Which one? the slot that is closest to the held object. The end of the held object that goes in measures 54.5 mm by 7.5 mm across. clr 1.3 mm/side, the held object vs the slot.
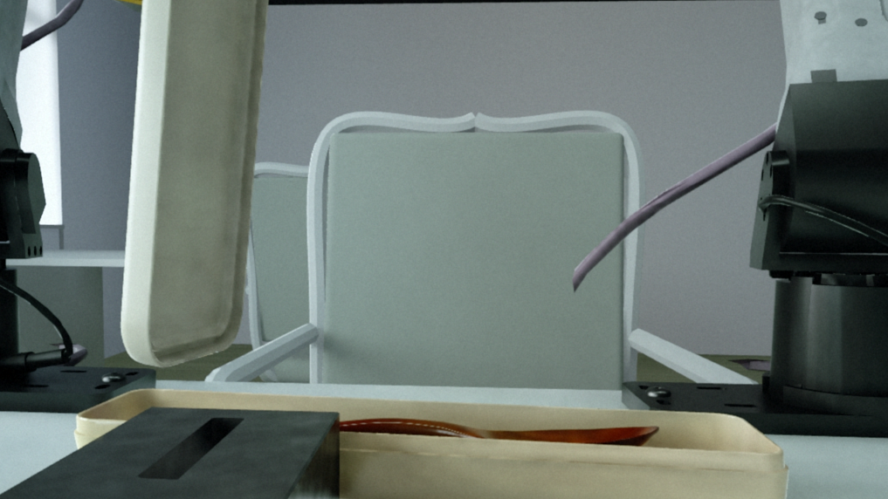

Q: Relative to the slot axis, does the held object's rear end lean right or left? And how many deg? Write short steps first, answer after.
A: Bottom at (186, 356)
50 mm back along its center line: (201, 165)
If it were straight, that would be at (184, 164)
The difference has a component of 17.1 px right
At about 4.02 px/mm, that's 17.1 / 4.02 = 4.3 mm
Its rear end leans asin(4.3 / 50) = 5° that way, so its bottom points left
Answer: Right, 5°

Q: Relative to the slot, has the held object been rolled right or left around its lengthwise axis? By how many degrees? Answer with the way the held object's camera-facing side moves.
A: Left, 7°

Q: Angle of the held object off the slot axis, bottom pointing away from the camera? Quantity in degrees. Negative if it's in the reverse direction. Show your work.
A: If it were straight, the held object would be seen about 81° from end-on
It's seen about 79° from end-on
Its rear end leans 81 - 79 = 2° toward the camera, so its bottom points away from the camera
Answer: 2

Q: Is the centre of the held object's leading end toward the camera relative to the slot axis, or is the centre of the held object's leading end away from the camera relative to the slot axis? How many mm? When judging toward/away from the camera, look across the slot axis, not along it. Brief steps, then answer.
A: Bottom at (186, 356), slot at (198, 443)
Gap along the axis ≈ 23.5 mm
Pushed straight in, it lands at (187, 443)
Its miss has a component of 0.9 px away from the camera
Scale that way ≈ 1.03 px/mm
Offset = 0.9 / 1.03 = 0.9 mm
Answer: Away, 0.9 mm

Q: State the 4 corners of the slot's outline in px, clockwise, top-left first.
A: (134, 478), (213, 417), (245, 418), (177, 479)

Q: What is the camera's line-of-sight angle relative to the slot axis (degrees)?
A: 74°

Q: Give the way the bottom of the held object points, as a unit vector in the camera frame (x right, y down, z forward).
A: [-0.10, 0.99, 0.08]
